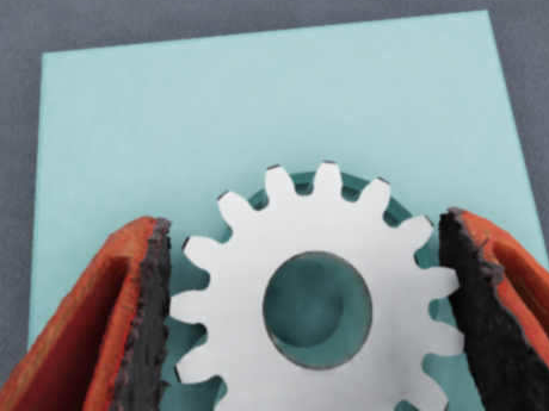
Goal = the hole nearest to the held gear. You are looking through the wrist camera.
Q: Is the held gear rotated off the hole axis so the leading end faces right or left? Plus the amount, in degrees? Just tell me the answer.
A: 4° left

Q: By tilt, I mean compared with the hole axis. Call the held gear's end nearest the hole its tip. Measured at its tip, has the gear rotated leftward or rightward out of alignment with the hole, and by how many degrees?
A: Leftward, 4°

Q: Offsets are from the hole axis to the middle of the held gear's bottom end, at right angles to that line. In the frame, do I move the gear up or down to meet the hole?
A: up

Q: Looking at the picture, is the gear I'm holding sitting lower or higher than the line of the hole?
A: lower

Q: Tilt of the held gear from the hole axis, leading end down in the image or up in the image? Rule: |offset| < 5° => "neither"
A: neither

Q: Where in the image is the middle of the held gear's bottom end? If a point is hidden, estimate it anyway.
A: [302, 302]

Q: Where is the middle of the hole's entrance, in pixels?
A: [324, 282]

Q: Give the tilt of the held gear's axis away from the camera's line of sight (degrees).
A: 5

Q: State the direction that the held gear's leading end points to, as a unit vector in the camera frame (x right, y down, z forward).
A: [-0.03, 0.35, 0.94]

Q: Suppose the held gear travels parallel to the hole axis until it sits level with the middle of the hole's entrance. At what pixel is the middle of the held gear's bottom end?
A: [302, 301]
